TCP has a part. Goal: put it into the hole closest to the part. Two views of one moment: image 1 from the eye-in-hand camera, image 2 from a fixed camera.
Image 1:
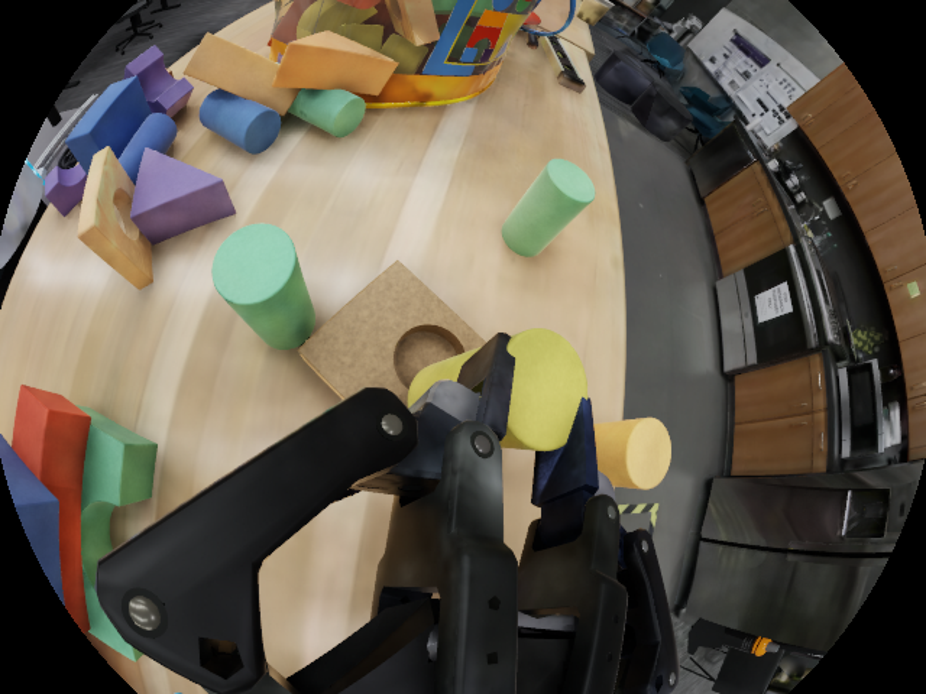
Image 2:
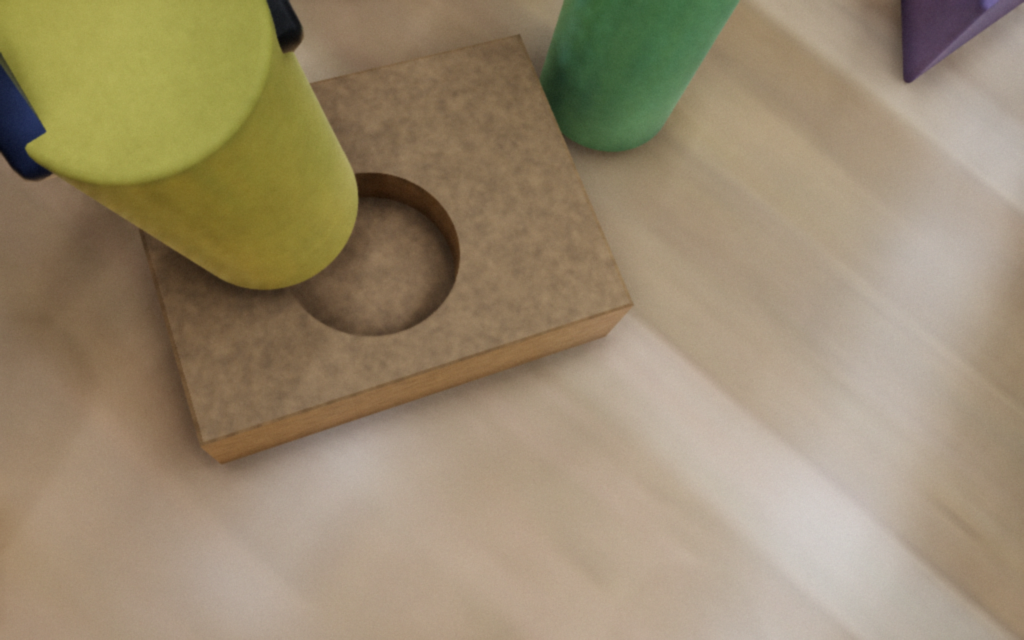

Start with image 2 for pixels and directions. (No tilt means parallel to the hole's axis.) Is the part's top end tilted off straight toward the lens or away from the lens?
Toward the lens, 7 degrees.
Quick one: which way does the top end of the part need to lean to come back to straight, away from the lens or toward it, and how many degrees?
Away from the lens, 7°
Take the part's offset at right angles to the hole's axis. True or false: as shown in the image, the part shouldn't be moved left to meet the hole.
True
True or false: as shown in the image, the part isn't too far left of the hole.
False
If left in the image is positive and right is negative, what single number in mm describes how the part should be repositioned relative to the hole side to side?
-20 mm
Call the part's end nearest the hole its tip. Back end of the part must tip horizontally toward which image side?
Right
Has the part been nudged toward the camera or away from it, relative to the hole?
Away from it
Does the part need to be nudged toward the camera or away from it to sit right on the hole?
Toward it
